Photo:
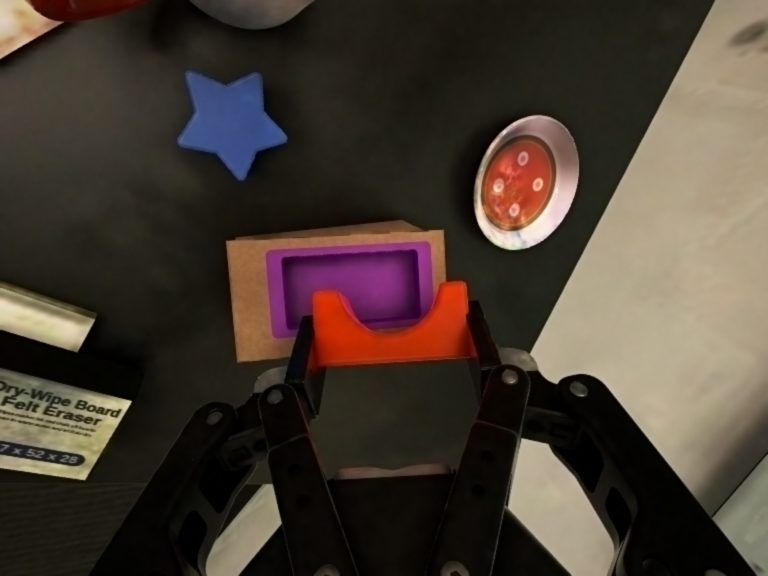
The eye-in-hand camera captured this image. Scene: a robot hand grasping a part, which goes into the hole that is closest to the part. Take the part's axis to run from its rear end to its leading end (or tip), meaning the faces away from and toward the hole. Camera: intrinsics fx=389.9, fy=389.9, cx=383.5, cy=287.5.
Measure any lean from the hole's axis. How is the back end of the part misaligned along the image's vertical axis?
Tilted up
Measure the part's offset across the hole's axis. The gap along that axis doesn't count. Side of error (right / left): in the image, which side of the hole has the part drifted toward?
Right
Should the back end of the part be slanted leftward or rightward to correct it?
It should be slanted rightward.
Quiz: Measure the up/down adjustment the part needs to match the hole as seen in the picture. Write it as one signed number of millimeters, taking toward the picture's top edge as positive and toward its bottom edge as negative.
+16.9 mm
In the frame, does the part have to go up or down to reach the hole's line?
It has to go up in the frame.
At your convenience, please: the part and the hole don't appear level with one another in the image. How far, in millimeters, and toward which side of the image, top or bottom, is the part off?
Toward the bottom, 16.9 mm
